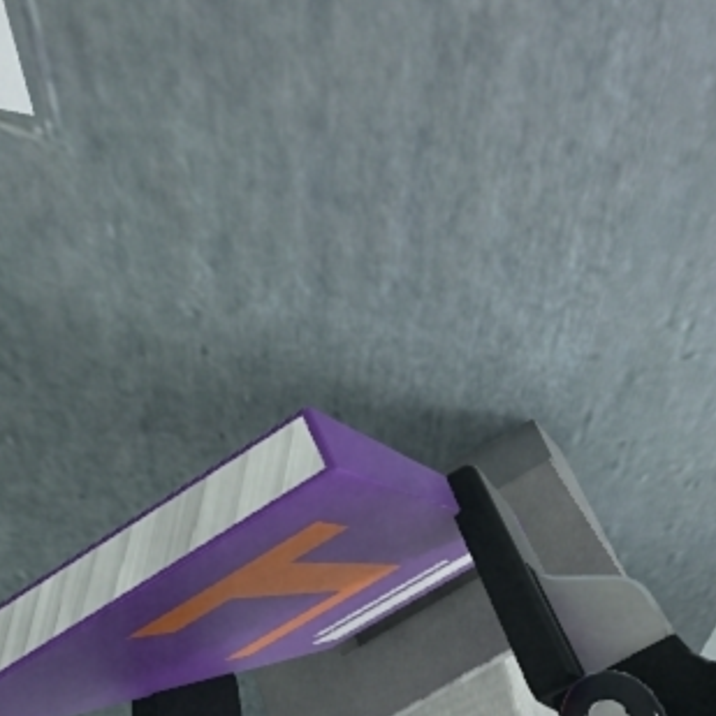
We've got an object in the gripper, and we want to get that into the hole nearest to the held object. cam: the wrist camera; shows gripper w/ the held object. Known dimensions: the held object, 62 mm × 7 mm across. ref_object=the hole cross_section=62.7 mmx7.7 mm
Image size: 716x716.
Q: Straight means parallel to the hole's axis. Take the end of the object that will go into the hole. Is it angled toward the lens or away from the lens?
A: Away from the lens
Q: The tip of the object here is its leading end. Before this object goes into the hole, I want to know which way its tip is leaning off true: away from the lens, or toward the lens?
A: Away from the lens
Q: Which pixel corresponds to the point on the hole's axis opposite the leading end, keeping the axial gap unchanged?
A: (408, 589)
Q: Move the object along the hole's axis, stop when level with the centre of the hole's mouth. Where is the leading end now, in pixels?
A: (437, 584)
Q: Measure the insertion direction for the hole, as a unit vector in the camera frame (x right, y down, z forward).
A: [0.31, 0.30, 0.90]
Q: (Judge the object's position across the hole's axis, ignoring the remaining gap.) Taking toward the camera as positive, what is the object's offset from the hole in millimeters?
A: 2.9 mm
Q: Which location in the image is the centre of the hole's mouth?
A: (426, 592)
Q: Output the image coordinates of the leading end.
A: (420, 581)
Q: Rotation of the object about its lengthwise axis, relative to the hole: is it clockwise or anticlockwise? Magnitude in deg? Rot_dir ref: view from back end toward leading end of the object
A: 1 degree clockwise
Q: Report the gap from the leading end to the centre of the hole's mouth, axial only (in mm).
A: 15.2
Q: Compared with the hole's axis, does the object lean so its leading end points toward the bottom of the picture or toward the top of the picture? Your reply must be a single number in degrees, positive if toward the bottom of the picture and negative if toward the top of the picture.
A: -4
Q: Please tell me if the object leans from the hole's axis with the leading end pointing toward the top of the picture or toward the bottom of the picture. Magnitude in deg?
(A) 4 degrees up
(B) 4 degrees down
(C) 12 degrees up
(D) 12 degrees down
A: A
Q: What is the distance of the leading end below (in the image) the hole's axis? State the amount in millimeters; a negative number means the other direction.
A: -2.6
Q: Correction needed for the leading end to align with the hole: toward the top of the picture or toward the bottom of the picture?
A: Down
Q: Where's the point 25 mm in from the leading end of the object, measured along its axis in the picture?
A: (386, 583)
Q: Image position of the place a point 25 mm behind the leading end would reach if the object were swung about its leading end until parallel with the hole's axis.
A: (384, 574)
